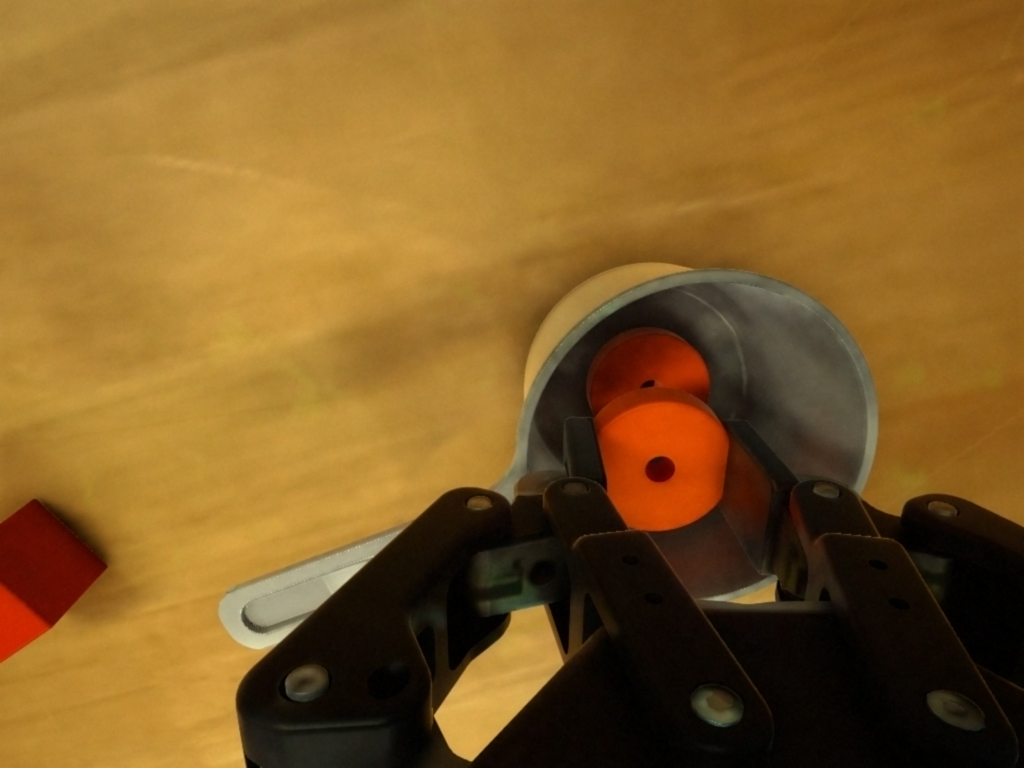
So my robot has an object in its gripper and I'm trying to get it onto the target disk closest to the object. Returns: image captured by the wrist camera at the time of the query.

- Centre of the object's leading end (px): [652, 450]
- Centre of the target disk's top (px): [651, 393]
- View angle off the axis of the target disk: 24°
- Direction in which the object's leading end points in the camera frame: [0.02, -0.37, 0.93]
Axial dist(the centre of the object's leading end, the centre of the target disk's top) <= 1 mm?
No
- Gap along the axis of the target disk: 30.4 mm
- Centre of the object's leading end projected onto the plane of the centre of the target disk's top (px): [627, 410]
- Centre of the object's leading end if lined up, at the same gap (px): [680, 430]
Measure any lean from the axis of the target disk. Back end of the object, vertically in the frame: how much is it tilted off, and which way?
4°, down
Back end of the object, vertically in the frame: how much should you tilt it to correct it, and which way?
4°, up
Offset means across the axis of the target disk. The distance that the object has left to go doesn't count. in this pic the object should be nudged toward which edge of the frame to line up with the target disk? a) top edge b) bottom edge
a
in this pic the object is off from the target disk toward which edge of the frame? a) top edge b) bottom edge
b
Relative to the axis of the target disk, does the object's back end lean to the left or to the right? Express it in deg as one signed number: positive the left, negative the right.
4
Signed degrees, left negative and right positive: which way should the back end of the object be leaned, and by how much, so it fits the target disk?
+4°
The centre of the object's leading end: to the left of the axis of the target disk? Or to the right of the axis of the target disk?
Left
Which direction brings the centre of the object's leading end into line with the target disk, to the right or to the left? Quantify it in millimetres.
7.0 mm right
